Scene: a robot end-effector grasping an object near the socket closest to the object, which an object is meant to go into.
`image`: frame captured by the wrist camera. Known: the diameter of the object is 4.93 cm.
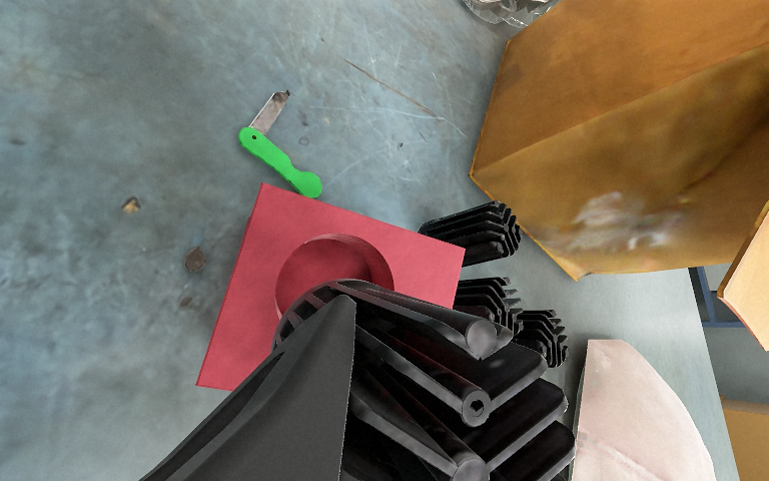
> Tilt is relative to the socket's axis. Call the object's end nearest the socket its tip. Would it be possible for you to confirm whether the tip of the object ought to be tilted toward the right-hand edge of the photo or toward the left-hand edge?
It ought to be tilted toward the right-hand edge.
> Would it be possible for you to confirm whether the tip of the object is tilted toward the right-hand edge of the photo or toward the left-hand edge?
It is tilted toward the left-hand edge.
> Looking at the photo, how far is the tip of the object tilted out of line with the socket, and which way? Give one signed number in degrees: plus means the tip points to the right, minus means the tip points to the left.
-2°
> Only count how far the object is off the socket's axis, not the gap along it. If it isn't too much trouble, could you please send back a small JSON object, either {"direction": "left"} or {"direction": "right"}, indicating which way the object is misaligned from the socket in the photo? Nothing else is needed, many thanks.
{"direction": "left"}
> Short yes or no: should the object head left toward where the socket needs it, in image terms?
No
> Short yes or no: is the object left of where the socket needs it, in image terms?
Yes
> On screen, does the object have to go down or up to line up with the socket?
Up
